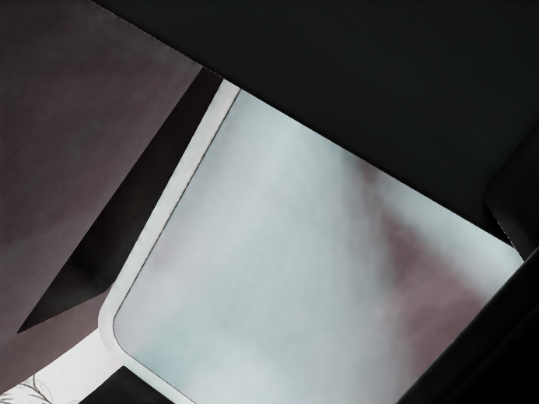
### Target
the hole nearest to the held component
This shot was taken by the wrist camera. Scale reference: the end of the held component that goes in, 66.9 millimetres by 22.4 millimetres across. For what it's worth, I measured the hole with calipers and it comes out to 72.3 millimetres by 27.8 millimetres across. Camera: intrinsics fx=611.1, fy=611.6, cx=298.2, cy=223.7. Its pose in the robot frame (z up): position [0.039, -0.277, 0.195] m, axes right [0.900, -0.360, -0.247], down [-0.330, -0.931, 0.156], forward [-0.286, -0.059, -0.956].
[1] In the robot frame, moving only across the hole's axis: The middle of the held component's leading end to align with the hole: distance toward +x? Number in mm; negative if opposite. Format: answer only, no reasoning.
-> 0.2
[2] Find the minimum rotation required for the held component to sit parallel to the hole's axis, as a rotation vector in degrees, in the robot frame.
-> [-3, -1, -5]
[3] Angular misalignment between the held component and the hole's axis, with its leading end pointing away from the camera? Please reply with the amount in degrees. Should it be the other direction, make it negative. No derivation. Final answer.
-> -1.1
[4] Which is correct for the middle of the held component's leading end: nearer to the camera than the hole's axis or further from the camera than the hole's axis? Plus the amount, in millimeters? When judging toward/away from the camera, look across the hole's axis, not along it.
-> Further, 1.6 mm
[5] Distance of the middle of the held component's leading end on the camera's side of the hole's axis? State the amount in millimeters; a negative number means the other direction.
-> -1.6
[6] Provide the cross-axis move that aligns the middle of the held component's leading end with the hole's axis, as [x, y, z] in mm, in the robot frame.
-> [0.2, 0.1, 1.6]
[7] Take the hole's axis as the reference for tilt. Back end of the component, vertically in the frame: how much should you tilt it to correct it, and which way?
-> 6.0°, down
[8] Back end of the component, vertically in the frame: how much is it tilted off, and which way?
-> 6.0°, up
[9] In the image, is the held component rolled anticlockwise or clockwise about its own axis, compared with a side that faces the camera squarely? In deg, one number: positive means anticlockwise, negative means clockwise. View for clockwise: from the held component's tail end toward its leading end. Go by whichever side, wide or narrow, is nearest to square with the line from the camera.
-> 24.6
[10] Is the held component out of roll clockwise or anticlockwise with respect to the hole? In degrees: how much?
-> Anticlockwise, 7.3°
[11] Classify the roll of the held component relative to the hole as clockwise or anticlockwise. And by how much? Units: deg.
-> Anticlockwise, 7.3°
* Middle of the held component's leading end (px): (194, 172)
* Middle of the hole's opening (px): (176, 159)
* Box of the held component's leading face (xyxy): [89, 9, 302, 326]
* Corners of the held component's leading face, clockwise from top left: (259, 9), (302, 14), (151, 279), (89, 326)
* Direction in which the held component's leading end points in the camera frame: [-0.82, -0.57, 0.06]
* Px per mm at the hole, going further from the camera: 1.8
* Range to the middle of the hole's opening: 10.5 cm
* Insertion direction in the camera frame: [-0.75, -0.65, 0.09]
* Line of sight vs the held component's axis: 75.8°
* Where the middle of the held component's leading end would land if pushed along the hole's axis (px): (179, 159)
